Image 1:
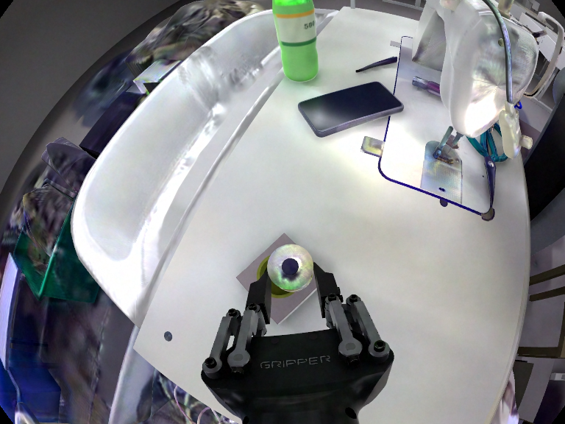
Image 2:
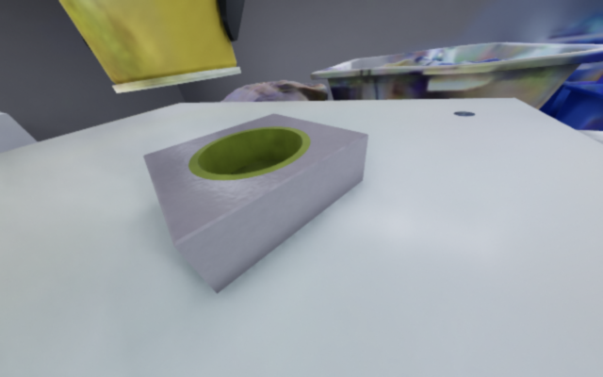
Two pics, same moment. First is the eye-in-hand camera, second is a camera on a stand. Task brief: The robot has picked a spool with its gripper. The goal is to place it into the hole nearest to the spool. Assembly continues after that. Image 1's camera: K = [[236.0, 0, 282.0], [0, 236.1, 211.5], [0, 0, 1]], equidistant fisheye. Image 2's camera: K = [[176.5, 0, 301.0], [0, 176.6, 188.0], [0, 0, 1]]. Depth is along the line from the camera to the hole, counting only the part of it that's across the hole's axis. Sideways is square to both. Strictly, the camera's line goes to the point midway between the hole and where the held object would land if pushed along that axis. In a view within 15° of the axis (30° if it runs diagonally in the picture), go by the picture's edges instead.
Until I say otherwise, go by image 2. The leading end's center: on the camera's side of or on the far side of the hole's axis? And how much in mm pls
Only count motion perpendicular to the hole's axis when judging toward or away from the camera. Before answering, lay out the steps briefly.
Image 2: leading end at (185, 81), hole at (251, 146)
Image 1: leading end at (292, 271), hole at (279, 275)
Let g be the gap along the axis, d the offset away from image 2's camera, and s the offset to the right in image 2
s ≈ -14.3 mm
In image 2 it looks 25.3 mm out along the axis: 0.93 g + 0.36 d + 0.04 s = 25.3
In image 1 it looks -6.6 mm out along the axis: 0.22 g - 0.92 d + 0.31 s = -6.6
Solving: g = 24.6 mm, d = 8.2 mm
Answer: far side, 8.2 mm

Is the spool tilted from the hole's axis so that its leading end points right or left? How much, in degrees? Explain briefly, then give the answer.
Leading end at (185, 81)
10 mm back along its center line: (169, 44)
If it were straight, that would be at (169, 43)
The difference has a component of 0.4 px left
At about 3.66 px/mm, that's 0.4 / 3.66 = 0.1 mm
Its rear end leans asin(0.1 / 10) = 1° that way, so its leading end points right
Answer: right, 1°
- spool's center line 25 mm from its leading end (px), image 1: (290, 267)
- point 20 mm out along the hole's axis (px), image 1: (276, 271)
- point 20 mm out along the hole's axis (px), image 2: (235, 91)
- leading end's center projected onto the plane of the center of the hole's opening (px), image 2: (214, 149)
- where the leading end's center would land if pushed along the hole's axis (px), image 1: (295, 275)
